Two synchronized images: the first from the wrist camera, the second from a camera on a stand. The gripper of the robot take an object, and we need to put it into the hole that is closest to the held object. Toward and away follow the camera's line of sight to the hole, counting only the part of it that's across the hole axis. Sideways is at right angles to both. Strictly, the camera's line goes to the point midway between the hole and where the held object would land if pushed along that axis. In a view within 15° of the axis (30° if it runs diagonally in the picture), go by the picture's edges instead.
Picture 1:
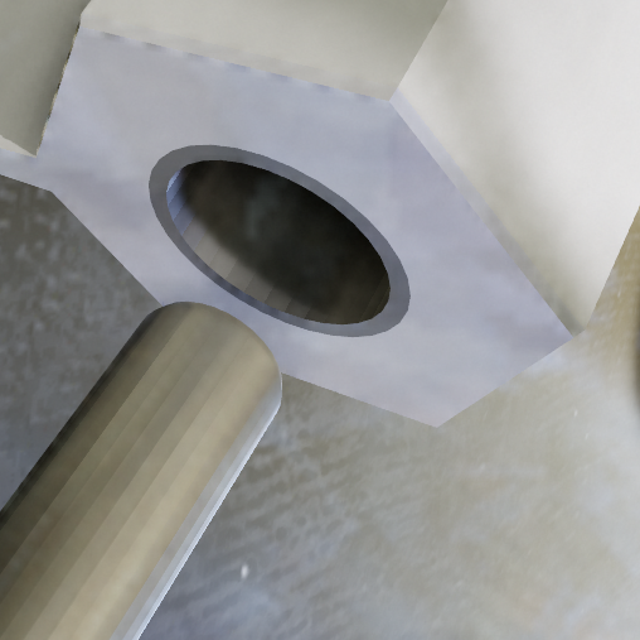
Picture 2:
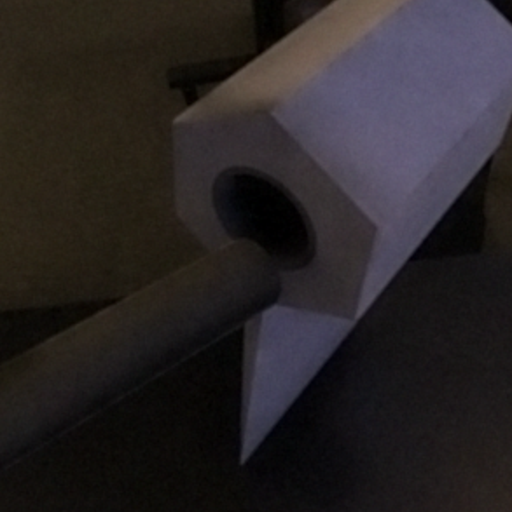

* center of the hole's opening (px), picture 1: (275, 246)
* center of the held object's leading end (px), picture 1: (216, 355)
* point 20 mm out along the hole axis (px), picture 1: (82, 572)
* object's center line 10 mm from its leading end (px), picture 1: (124, 491)
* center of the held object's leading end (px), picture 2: (259, 269)
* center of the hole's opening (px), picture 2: (261, 219)
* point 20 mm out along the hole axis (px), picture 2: (150, 326)
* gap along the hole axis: 5 mm
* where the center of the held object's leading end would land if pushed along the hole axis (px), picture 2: (286, 242)
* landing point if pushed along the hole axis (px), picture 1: (262, 278)
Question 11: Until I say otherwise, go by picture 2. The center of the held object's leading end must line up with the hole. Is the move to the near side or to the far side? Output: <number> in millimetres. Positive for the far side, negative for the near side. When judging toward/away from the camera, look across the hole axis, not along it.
0
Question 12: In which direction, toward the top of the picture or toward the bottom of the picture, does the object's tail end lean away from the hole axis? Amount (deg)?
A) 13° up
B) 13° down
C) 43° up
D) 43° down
A
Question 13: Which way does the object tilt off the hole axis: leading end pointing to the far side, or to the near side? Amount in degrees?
3° to the near side
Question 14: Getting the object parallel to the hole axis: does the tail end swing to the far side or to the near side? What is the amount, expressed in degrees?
3° to the near side
